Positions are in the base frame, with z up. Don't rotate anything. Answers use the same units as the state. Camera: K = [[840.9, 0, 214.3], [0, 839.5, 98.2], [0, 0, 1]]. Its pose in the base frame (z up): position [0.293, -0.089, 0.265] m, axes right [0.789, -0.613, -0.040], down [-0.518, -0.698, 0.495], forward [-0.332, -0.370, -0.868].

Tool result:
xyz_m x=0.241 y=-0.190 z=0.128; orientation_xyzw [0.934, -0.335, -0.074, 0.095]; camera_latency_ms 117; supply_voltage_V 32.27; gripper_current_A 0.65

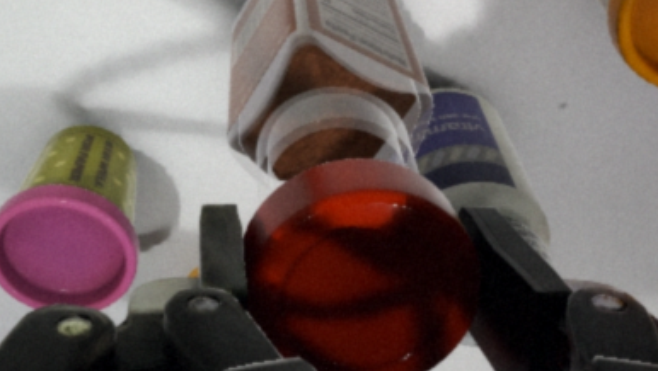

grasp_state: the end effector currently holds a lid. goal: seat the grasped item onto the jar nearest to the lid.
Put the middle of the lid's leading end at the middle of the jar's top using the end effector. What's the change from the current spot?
x=-0.004 y=-0.006 z=-0.034
